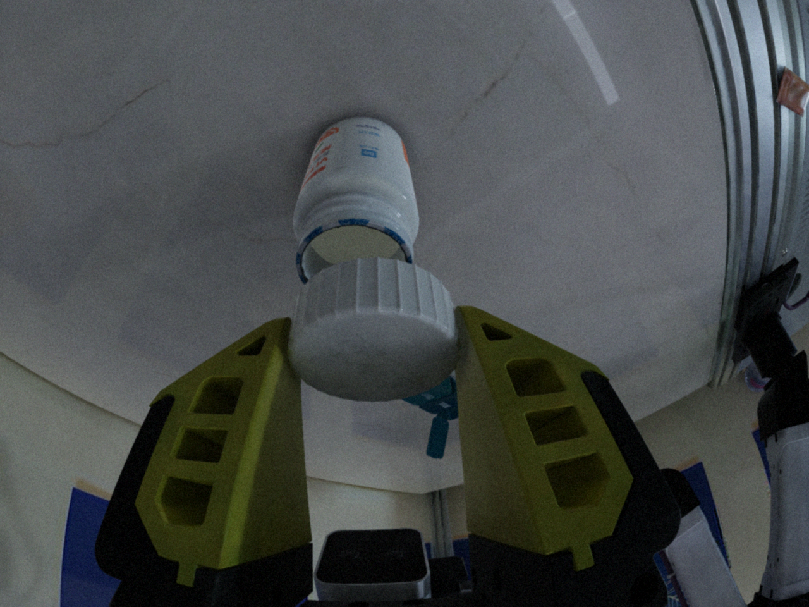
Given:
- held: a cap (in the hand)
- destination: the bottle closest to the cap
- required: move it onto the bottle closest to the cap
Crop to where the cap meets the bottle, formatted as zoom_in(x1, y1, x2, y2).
zoom_in(250, 170, 530, 450)
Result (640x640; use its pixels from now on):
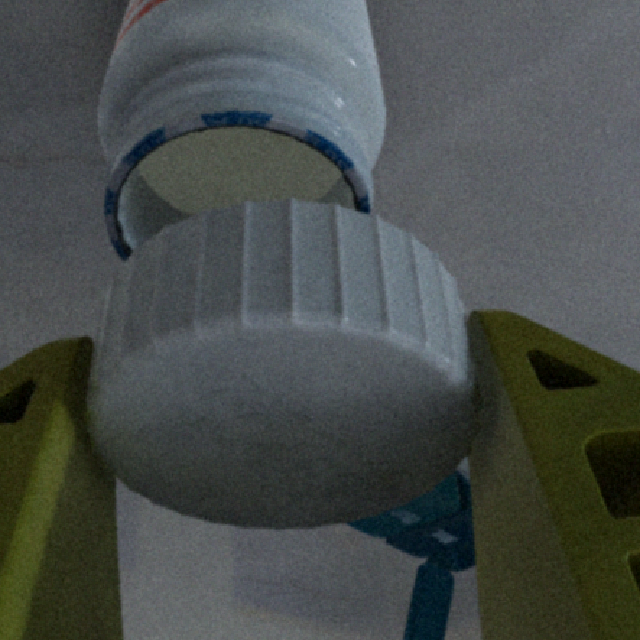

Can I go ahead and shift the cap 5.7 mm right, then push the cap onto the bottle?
No. That move goes the wrong way. Move the cap 5.7 mm left. Then push it straight on.

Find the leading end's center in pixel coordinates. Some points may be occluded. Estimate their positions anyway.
(282, 335)

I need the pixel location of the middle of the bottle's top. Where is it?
(236, 225)

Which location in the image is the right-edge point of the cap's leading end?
(460, 335)

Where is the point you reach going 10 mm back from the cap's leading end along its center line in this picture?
(283, 407)

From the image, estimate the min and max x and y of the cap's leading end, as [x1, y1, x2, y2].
[100, 197, 463, 432]

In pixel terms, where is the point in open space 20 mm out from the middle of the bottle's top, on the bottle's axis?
(232, 345)

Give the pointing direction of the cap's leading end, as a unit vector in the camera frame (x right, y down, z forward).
[-0.07, -0.75, 0.66]

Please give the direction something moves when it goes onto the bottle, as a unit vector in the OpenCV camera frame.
[-0.08, -0.76, 0.65]

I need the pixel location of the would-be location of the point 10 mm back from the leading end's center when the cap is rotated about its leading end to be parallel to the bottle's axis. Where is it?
(284, 407)

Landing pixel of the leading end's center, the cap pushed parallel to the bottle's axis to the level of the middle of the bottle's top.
(279, 221)

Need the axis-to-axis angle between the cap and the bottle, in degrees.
1

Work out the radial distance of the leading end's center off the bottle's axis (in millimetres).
5.7
